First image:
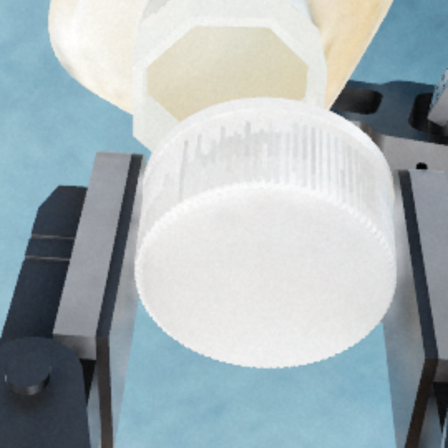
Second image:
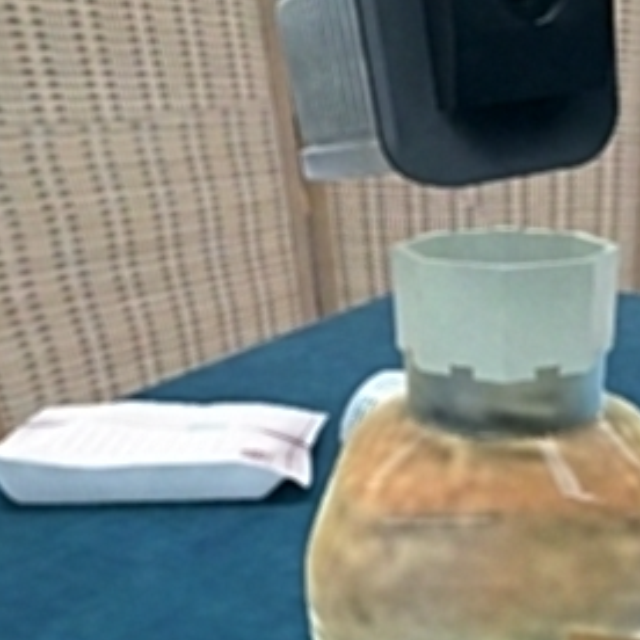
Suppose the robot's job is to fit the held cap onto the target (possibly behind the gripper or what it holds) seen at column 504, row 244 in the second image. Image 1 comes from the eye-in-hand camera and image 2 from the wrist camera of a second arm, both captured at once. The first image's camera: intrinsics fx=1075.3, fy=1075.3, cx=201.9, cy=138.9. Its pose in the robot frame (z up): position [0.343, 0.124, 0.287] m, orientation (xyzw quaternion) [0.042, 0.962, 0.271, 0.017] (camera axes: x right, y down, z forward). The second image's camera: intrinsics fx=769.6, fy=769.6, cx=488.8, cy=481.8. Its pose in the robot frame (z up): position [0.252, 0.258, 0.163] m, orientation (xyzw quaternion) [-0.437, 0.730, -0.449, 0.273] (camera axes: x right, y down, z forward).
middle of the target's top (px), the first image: (227, 104)
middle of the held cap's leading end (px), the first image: (266, 197)
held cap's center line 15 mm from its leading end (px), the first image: (264, 270)
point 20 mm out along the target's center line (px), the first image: (228, 177)
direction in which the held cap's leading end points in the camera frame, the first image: [0.07, -0.62, 0.78]
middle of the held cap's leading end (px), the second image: (457, 154)
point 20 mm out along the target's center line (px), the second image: (505, 81)
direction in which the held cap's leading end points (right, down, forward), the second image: [0.14, 0.89, 0.44]
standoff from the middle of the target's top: 12 mm
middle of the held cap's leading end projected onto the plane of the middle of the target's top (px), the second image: (459, 256)
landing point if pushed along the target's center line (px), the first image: (263, 154)
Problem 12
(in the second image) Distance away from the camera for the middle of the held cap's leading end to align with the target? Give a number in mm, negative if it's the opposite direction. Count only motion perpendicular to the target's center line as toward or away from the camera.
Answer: +9
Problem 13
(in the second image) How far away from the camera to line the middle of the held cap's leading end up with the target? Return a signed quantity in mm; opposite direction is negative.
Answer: +9
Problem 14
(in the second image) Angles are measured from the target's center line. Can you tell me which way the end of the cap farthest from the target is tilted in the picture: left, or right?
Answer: Left
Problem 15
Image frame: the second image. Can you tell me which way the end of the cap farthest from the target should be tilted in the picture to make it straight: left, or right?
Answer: Right
